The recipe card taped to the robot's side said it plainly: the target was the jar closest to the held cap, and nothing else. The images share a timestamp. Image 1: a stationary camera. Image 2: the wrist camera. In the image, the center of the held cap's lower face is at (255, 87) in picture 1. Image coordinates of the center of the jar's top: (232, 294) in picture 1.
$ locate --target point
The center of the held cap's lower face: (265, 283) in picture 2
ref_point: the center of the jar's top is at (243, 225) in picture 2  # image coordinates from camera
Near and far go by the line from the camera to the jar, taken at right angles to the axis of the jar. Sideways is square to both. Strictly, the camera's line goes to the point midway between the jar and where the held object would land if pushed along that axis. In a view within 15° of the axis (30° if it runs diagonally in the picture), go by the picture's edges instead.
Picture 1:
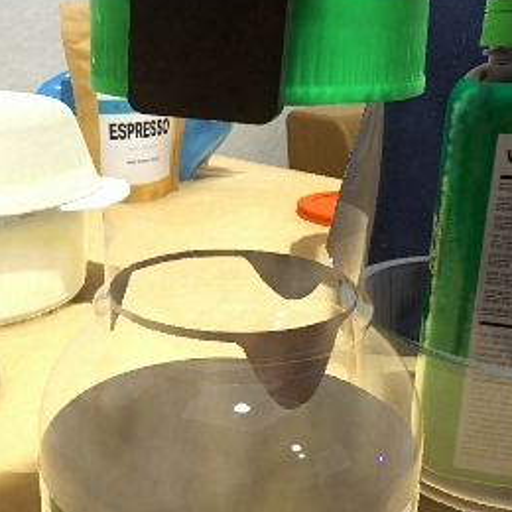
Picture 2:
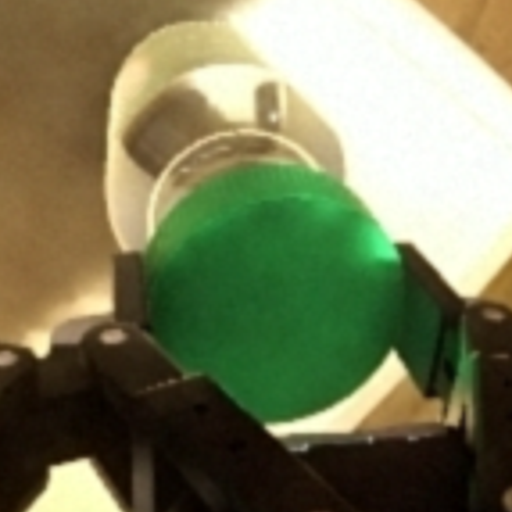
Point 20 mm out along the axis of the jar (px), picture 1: (234, 196)
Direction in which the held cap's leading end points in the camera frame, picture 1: [-0.01, 0.94, 0.34]
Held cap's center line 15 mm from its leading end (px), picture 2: (279, 317)
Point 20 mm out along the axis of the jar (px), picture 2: (254, 256)
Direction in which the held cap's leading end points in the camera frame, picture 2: [-0.03, -0.39, 0.92]
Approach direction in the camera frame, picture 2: [-0.01, -0.39, 0.92]
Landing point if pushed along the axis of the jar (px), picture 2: (240, 215)
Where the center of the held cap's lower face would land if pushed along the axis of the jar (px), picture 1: (248, 294)

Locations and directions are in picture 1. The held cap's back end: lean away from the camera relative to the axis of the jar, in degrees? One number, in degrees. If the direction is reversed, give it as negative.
-1.1

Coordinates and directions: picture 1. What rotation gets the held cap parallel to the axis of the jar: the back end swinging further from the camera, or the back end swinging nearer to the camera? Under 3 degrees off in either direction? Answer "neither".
neither

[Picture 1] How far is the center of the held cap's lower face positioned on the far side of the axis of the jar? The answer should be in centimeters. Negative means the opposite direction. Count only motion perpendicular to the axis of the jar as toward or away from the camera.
0.03

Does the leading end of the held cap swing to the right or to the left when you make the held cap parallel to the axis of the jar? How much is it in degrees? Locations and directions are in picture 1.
Left, 0.4 degrees

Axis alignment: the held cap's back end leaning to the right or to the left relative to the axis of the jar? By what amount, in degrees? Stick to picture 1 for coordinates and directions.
Left, 0.4 degrees

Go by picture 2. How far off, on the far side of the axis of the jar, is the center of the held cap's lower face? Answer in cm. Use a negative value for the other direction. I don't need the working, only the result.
-0.33

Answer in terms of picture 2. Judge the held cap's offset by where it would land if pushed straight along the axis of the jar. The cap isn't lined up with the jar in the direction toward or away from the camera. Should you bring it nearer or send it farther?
Farther
